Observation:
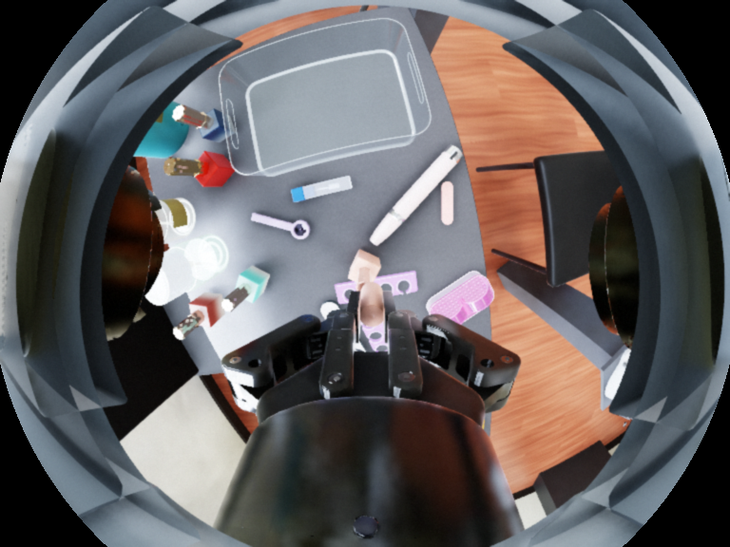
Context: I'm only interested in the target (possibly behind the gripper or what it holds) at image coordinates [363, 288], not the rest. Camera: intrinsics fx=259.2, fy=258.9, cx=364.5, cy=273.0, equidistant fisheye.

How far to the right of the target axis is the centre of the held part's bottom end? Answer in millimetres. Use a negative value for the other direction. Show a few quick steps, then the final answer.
Leading end at (371, 292), target at (363, 288)
Gap along the axis ≈ 4.2 mm
Pushed straight on, it lands at (371, 290)
Its miss has a component of 7.6 px right
Scale that way ≈ 1.19 px/mm
Offset = 7.6 / 1.19 = 6.4 mm
Answer: 6.4
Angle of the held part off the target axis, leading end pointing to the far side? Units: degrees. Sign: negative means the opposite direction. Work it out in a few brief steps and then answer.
If it were straight, the held part would be seen about 22° from end-on
It's seen about 20° from end-on
Its rear end leans 22 - 20 = 2° to the near side, so its leading end points to the far side
Answer: 2
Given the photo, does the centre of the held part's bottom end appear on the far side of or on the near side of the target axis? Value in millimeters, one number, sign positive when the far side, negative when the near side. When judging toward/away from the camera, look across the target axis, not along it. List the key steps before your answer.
Leading end at (371, 292), target at (363, 288)
Gap along the axis ≈ 4.2 mm
Pushed straight on, it lands at (371, 290)
Its miss has a component of 2.1 px to the far side
Scale that way ≈ 1.11 px/mm
Offset = 2.1 / 1.11 = 1.9 mm
Answer: 1.9
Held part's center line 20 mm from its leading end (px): (371, 301)
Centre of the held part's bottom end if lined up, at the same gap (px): (363, 290)
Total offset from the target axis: 6.7 mm
